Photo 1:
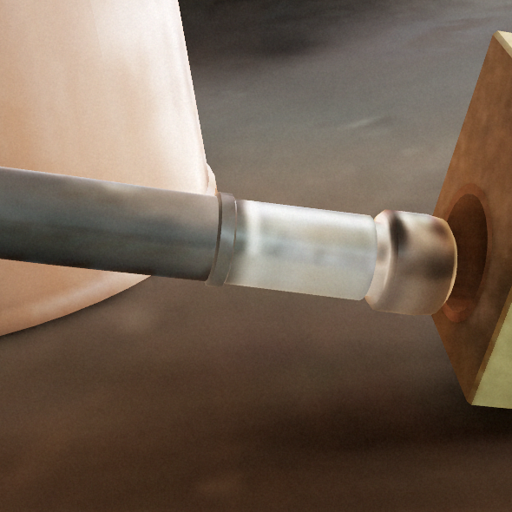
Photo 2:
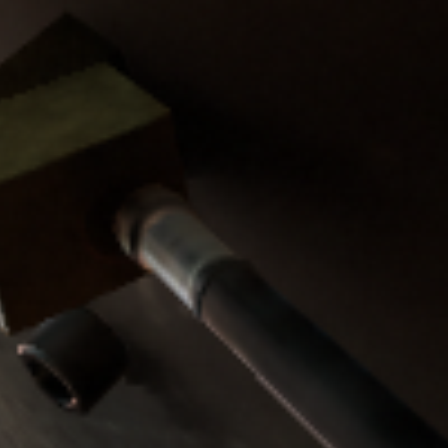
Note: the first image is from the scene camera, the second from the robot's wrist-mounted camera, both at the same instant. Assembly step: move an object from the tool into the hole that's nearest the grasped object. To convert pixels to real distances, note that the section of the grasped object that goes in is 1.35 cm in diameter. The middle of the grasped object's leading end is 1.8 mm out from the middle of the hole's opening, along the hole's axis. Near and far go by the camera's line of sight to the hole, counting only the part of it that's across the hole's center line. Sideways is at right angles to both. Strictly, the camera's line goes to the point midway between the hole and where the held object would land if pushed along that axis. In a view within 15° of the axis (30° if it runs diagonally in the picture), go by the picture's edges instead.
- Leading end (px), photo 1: [442, 267]
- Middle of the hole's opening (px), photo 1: [462, 252]
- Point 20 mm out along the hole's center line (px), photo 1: [316, 234]
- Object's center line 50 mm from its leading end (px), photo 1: [66, 220]
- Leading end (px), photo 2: [145, 217]
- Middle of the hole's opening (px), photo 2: [126, 217]
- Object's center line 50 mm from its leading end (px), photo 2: [293, 356]
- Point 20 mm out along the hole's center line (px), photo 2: [177, 266]
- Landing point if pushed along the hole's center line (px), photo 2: [141, 212]
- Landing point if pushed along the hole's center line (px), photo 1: [455, 268]

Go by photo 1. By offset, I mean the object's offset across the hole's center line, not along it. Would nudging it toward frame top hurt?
No
